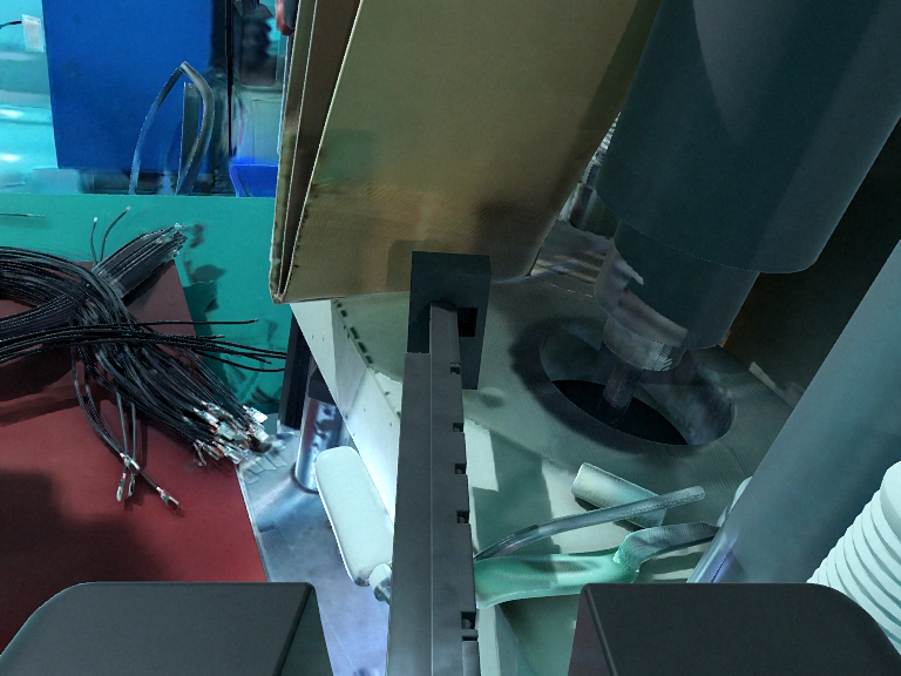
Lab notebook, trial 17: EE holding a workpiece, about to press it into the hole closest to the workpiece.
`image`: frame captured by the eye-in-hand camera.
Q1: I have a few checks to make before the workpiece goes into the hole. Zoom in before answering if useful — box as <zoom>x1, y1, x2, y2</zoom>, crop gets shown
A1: <zoom>370, 260, 500, 390</zoom>
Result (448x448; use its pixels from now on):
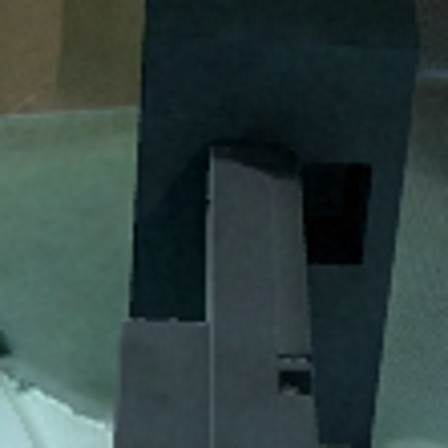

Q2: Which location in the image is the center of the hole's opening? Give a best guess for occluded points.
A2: [313, 213]

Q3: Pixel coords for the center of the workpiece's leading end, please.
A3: [252, 191]

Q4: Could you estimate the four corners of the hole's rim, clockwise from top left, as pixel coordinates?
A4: [264, 159], [373, 165], [361, 266], [255, 261]

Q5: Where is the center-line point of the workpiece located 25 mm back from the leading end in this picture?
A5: [255, 291]

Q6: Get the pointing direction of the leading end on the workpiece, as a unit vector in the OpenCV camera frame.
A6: [-0.02, -0.52, 0.86]

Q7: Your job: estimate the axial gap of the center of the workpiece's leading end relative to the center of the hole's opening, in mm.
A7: 4.7

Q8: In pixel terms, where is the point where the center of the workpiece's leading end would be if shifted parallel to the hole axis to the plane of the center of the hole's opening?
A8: [251, 172]

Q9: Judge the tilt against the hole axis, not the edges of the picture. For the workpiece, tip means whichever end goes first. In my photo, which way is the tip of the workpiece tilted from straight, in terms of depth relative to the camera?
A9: Away from the camera

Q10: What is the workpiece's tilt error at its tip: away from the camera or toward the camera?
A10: The tip is off by 3° away from the camera.

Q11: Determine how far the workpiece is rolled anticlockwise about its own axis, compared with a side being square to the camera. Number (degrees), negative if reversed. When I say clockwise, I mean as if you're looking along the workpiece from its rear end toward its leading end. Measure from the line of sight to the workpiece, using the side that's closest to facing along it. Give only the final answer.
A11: -4

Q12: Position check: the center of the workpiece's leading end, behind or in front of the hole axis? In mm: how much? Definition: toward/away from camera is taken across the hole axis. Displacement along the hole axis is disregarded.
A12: 7.0 mm in front

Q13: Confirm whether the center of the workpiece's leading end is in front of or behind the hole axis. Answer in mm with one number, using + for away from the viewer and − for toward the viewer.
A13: -7.0

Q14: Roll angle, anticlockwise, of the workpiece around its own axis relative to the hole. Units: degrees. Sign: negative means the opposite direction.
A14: +1

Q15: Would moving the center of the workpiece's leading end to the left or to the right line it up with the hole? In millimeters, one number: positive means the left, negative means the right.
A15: -8.1

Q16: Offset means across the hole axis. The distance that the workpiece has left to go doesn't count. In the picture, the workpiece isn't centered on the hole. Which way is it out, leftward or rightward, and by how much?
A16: Leftward, 8.1 mm
